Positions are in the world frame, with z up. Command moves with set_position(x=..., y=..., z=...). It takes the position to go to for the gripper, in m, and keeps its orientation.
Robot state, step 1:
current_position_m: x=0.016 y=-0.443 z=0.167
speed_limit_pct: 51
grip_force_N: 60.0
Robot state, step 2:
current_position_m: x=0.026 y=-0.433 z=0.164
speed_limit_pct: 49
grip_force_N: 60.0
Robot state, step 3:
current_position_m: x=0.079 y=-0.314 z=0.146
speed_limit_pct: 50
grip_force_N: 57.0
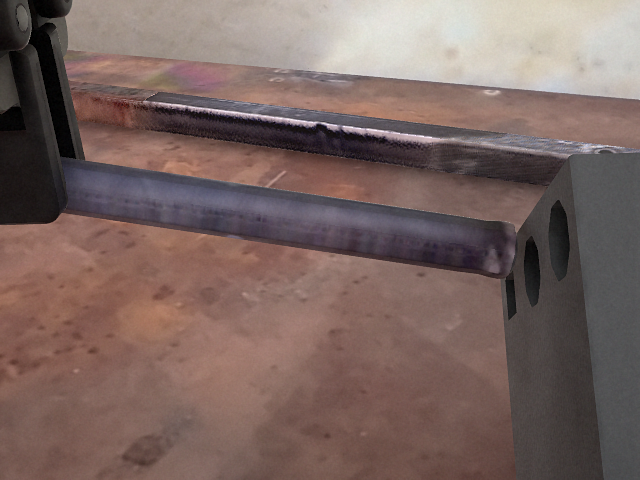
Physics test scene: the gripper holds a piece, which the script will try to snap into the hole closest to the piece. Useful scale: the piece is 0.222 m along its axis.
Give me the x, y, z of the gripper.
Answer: x=0.079 y=-0.314 z=0.146
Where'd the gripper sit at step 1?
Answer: x=0.016 y=-0.443 z=0.167
